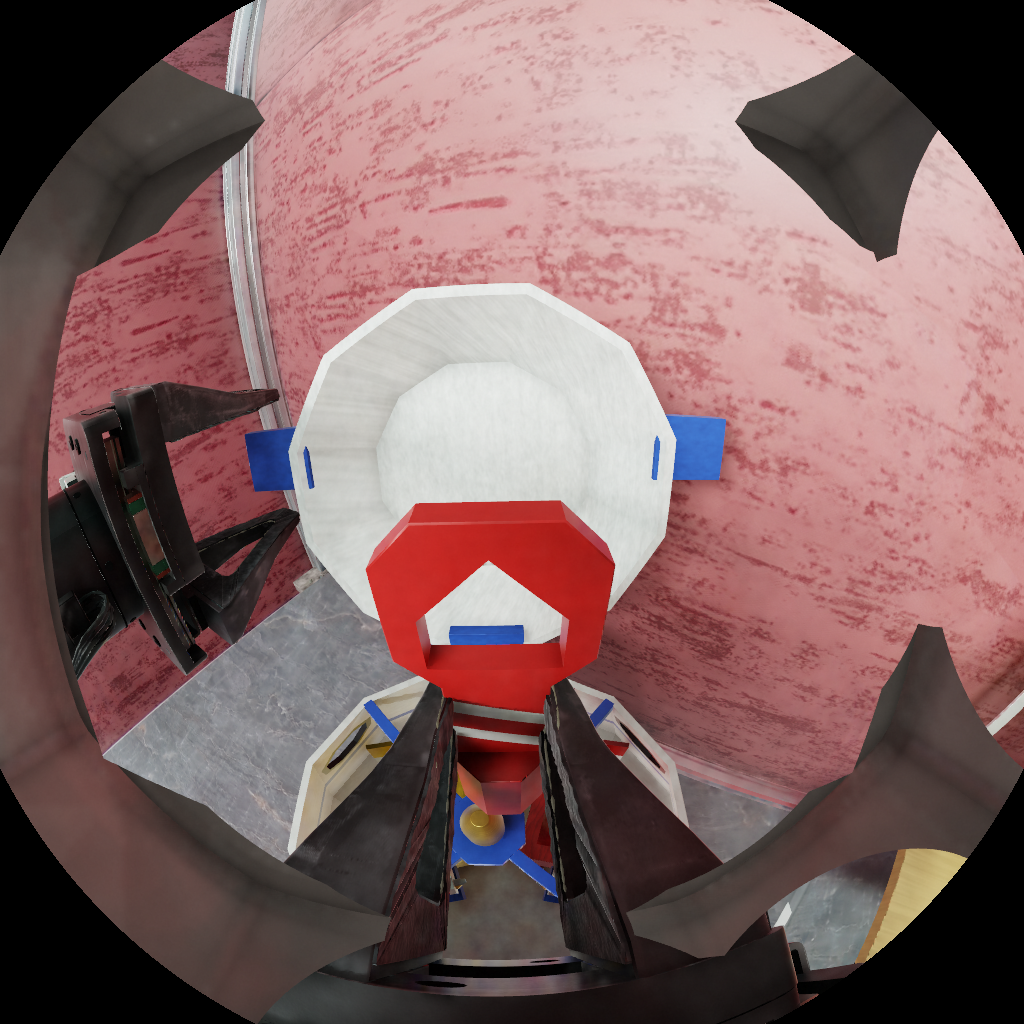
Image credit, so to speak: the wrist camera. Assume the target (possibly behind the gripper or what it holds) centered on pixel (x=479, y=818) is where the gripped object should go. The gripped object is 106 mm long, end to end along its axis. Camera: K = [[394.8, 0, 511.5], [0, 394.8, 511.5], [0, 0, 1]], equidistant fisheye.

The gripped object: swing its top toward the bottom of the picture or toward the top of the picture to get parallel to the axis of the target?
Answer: Down

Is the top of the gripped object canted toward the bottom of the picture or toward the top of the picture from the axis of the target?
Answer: Up

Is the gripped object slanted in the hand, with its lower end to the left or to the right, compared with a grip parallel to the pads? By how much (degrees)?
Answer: Right, 1°

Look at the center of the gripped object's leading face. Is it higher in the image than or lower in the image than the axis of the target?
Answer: Higher

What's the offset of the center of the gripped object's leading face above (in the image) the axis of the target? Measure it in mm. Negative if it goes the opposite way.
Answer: 11.4

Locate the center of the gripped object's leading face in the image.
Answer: (503, 781)

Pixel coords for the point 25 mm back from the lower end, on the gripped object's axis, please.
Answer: (501, 751)

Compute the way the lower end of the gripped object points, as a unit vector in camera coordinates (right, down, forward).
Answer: [0.01, 0.87, 0.49]

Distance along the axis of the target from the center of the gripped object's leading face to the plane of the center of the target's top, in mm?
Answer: Unclear from nearly end-on: probably 8 to 25 mm. A look from the side would settle it.

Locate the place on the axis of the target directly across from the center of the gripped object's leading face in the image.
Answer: (475, 810)

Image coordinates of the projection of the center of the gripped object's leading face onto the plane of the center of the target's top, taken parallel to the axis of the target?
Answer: (504, 791)
